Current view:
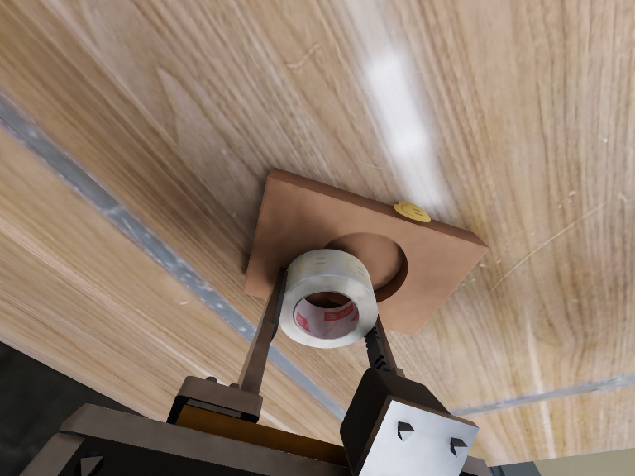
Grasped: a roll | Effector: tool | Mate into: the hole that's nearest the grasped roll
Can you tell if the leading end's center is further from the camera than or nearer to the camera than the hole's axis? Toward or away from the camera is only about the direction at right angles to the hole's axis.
Further
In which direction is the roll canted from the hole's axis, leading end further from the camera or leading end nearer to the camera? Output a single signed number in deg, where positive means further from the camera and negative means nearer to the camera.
1
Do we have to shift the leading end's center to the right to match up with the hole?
Yes
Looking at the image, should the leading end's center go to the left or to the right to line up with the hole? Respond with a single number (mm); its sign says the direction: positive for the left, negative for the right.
-25
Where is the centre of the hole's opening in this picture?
[358, 273]
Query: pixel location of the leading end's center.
[325, 285]
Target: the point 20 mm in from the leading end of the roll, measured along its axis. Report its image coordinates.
[325, 304]
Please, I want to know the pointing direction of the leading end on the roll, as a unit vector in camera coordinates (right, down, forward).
[0.04, -0.50, 0.86]
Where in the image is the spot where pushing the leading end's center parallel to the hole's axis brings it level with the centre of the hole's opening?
[325, 283]
